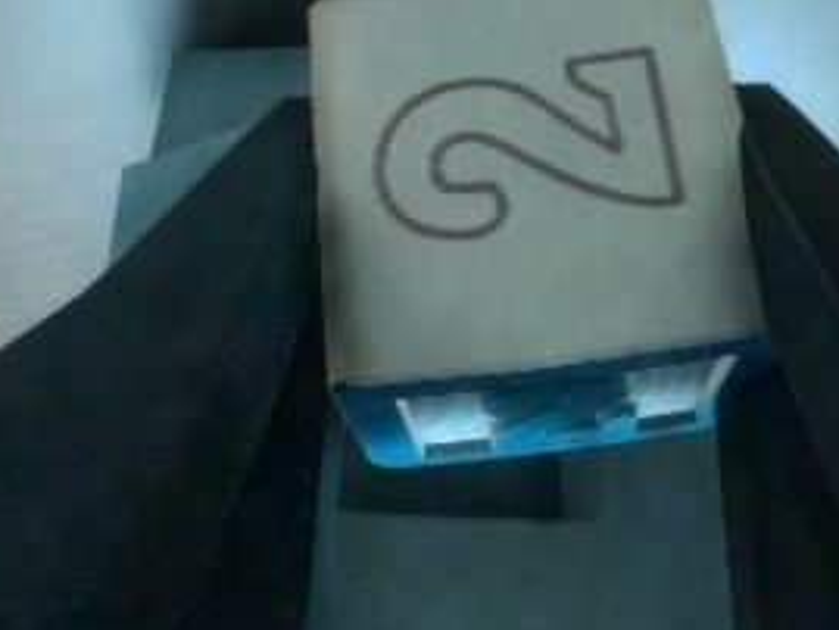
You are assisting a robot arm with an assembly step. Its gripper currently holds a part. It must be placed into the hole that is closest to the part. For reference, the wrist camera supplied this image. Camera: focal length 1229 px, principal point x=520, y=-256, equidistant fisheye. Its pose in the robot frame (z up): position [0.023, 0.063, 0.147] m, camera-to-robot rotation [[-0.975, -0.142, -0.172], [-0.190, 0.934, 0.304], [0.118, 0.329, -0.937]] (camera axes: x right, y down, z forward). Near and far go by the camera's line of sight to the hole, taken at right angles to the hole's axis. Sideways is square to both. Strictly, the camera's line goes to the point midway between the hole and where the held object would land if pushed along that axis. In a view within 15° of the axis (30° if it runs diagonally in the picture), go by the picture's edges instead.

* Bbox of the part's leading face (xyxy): [353, 124, 727, 470]
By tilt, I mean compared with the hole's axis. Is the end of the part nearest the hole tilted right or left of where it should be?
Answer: right
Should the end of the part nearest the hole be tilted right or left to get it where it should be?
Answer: left
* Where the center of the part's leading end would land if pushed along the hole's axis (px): x=457, y=408
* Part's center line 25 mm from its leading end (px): x=534, y=181
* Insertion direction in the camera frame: [-0.22, 0.73, 0.65]
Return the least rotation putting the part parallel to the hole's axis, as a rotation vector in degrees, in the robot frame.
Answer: [4, -5, -12]
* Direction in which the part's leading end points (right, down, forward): [0.00, 0.69, 0.72]
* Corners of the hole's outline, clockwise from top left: x=333, y=256, x=589, y=276, x=604, y=519, x=320, y=508
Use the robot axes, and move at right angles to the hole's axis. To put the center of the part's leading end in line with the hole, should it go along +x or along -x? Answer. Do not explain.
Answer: -x
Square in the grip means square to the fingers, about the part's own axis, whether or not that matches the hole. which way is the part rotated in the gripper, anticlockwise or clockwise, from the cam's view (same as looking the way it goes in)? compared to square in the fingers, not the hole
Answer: anticlockwise
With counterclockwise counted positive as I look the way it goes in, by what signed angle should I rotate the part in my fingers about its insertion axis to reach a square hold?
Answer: -6°
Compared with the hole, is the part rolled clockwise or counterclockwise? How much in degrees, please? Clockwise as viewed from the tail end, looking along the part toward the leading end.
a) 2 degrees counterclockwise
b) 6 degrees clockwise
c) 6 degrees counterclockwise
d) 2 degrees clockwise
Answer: c
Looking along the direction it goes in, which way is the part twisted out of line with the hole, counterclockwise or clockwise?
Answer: It's twisted 6° counterclockwise out of line.
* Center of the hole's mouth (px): x=464, y=389
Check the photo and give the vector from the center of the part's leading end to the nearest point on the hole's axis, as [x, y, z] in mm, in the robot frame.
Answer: [-0.8, -1.0, -2.2]
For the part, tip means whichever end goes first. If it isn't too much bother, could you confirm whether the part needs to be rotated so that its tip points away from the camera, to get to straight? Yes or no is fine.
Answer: No
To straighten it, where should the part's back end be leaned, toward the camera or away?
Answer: It should be leaned away from the camera.
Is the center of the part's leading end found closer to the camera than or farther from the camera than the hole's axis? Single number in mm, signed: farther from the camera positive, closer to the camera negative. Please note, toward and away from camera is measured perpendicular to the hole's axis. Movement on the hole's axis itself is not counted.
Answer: -3
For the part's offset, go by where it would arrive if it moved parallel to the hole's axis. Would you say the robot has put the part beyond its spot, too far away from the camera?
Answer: No
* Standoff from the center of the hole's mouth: 36 mm
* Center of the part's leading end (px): x=530, y=291
